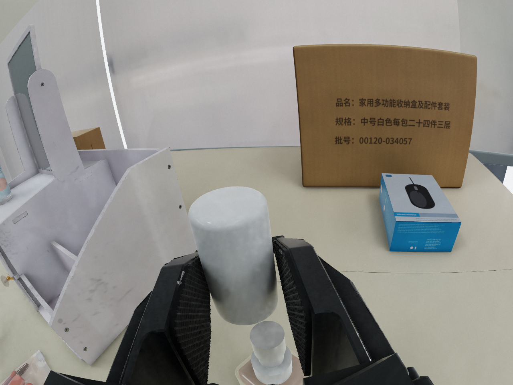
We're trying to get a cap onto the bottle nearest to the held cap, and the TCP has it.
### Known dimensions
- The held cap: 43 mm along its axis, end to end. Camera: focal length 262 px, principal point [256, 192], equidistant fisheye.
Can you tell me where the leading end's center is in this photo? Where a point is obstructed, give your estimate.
[246, 300]

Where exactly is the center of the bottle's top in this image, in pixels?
[266, 333]

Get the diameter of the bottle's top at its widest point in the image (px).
35

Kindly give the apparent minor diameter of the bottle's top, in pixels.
28

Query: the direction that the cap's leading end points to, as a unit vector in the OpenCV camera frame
[0.11, 0.89, 0.44]

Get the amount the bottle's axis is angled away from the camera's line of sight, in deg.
31

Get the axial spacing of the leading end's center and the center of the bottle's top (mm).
17.6

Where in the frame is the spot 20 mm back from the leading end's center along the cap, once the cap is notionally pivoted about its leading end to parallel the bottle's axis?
[238, 262]

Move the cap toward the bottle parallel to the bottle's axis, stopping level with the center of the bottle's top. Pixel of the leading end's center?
[252, 325]

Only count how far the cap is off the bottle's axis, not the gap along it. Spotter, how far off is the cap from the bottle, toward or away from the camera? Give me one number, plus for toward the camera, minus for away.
-5.7 mm

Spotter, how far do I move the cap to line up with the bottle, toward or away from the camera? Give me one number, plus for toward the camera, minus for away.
+5.7 mm

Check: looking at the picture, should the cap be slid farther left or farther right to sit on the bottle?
Farther right

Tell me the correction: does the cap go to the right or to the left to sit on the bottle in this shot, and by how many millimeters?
To the right, 5.1 millimeters

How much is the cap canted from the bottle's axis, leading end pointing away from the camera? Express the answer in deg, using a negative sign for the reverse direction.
-1

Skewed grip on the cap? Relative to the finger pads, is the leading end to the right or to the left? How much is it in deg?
1° right
